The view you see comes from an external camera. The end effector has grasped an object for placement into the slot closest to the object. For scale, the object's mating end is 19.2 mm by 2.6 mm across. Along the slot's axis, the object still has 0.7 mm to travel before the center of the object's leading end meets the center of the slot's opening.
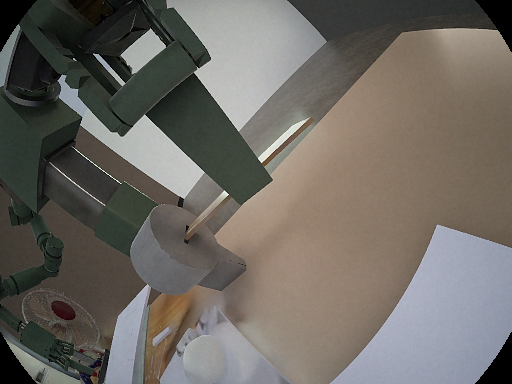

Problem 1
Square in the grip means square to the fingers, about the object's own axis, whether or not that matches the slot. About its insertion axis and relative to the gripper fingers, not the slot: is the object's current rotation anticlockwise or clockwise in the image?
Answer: clockwise
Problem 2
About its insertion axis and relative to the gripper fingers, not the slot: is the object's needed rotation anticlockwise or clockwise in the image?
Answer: anticlockwise
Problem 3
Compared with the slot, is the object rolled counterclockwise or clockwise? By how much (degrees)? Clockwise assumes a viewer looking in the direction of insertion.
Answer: Clockwise, 11°
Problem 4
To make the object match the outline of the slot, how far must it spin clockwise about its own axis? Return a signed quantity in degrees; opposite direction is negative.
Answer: -11
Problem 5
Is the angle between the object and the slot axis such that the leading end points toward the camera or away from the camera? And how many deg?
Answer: Toward, 4°
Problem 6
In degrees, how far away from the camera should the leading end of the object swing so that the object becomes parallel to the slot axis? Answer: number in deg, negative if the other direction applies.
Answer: +4
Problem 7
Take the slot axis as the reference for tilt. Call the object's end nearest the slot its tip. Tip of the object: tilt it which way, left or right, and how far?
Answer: 5° to the right
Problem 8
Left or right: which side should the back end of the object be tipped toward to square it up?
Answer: Left
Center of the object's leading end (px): (187, 233)
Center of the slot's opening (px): (187, 234)
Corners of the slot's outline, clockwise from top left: (186, 224), (190, 226), (188, 244), (184, 242)
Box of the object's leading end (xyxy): [183, 226, 191, 241]
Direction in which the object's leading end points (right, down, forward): [-0.72, 0.68, 0.14]
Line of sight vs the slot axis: 56°
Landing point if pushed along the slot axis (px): (187, 233)
